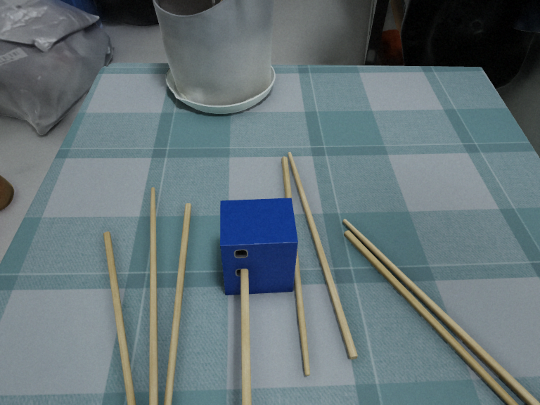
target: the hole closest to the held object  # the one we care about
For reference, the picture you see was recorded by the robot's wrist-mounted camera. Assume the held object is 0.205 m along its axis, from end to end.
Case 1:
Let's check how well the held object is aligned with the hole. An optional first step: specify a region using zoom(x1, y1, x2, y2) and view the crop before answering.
zoom(200, 250, 300, 350)
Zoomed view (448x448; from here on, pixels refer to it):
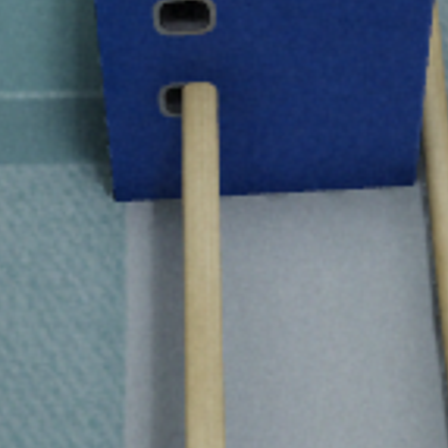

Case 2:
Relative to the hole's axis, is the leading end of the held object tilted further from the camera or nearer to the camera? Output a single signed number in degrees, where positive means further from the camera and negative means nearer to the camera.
+6.7

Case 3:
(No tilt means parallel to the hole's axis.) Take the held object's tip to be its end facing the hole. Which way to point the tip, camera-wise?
Toward the camera.

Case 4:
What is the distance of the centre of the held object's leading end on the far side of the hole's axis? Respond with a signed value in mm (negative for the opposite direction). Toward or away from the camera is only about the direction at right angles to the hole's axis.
-5.1

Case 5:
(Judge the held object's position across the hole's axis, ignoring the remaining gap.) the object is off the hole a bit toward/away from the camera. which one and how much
toward, 5.1 mm

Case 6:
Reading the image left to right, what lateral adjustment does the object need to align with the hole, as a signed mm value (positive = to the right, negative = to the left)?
-1.6 mm

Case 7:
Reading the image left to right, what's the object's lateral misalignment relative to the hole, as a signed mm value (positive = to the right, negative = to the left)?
+1.6 mm

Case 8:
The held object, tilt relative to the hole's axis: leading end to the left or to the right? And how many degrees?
right, 1.0°
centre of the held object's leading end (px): (199, 93)
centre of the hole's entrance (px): (188, 100)
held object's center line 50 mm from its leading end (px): (204, 389)
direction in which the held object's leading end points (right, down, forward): [-0.06, -0.64, 0.77]
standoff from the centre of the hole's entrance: 2.4 mm
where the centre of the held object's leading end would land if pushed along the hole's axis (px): (198, 79)
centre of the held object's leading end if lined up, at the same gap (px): (189, 113)
